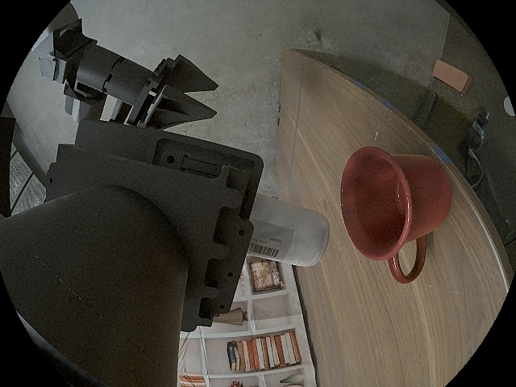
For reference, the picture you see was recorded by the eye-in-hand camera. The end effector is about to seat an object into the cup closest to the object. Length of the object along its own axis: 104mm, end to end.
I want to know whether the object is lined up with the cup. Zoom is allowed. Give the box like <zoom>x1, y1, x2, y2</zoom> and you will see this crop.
<zoom>240, 100, 490, 350</zoom>
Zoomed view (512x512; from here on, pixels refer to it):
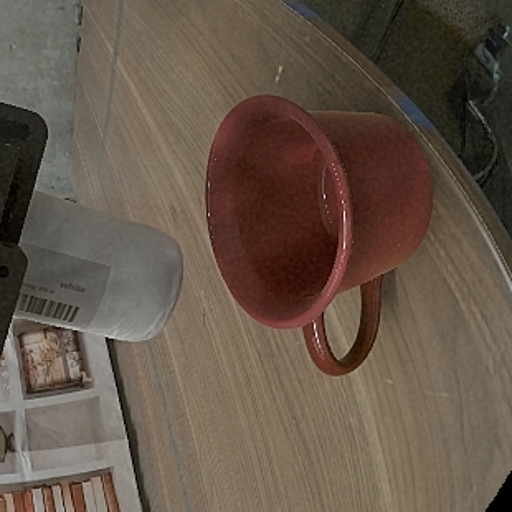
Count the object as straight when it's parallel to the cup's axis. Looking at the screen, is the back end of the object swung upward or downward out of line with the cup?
upward
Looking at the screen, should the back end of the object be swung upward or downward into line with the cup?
downward
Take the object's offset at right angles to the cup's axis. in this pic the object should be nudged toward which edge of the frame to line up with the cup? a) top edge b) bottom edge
a
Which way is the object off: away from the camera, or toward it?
away
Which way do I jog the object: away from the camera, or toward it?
toward
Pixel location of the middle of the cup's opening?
(259, 214)
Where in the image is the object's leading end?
(163, 289)
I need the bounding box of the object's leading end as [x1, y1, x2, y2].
[143, 242, 186, 337]
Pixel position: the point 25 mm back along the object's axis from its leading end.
(109, 276)
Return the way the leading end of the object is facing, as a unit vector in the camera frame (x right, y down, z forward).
[0.96, 0.28, 0.00]
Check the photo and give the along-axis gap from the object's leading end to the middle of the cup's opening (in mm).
36 mm
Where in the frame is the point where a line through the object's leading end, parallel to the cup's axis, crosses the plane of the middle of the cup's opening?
(233, 274)
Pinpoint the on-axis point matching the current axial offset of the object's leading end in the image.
(181, 227)
